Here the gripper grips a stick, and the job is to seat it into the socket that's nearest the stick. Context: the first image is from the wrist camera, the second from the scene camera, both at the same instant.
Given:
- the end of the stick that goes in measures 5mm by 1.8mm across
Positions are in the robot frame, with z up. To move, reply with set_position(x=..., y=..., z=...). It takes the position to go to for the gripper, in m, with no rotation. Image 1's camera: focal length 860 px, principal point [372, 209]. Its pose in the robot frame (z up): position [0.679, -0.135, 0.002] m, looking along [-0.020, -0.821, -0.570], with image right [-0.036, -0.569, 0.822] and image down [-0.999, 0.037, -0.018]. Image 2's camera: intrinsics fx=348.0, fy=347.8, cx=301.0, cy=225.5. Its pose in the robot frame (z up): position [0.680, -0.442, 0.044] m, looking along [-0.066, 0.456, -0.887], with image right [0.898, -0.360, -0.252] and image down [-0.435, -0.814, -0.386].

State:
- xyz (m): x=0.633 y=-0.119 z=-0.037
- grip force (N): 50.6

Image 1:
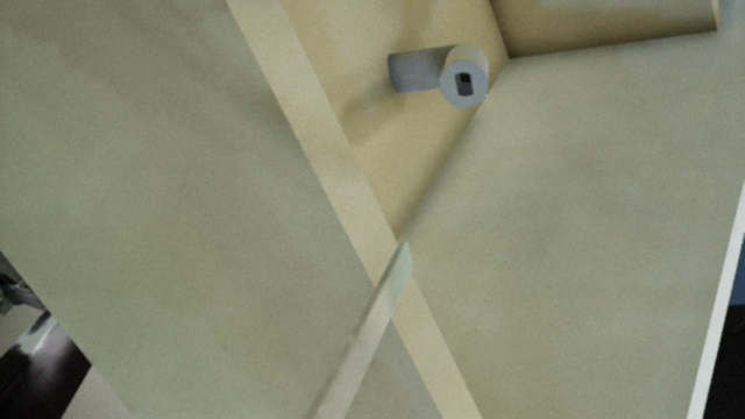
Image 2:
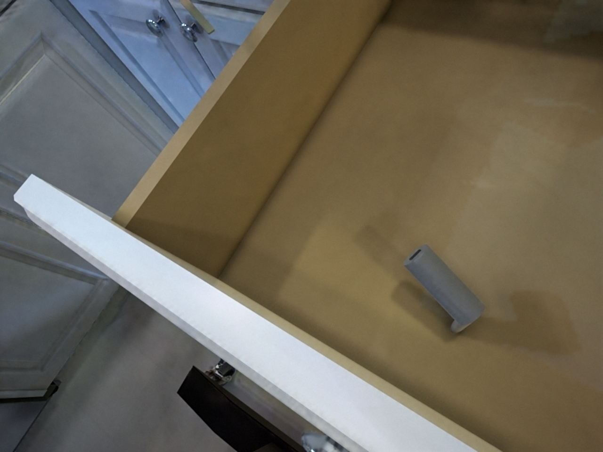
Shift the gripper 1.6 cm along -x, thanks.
set_position(x=0.617, y=-0.119, z=-0.037)
